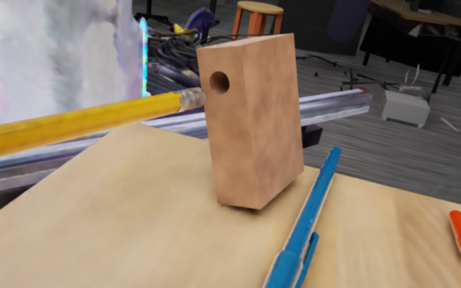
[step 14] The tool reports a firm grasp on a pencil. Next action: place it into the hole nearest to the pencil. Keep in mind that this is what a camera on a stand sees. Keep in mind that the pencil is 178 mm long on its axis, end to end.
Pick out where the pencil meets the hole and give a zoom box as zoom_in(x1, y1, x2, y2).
zoom_in(120, 10, 250, 140)
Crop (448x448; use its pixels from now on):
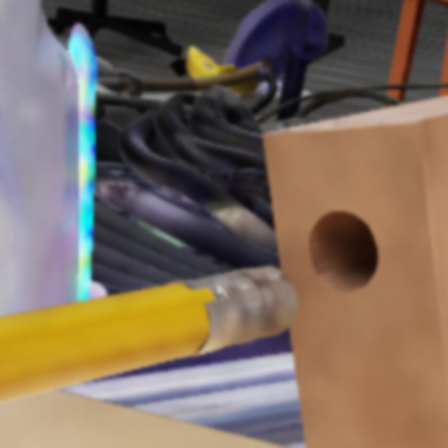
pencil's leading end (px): [268, 301]
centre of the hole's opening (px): [342, 251]
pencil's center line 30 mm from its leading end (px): [80, 342]
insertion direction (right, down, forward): [0.52, -0.29, 0.80]
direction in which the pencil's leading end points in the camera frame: [0.54, -0.22, 0.82]
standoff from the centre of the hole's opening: 10.0 mm
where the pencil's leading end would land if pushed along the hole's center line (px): [318, 283]
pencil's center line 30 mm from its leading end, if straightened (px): [86, 366]
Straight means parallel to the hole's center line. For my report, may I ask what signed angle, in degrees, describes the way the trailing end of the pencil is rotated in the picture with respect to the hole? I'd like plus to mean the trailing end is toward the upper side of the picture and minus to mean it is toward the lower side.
+4.4°
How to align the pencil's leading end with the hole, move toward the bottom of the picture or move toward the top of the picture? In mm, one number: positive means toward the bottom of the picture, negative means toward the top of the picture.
-2.5
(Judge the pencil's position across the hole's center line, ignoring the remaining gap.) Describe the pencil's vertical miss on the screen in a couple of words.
Too far down
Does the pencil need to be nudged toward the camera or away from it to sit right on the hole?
Toward it
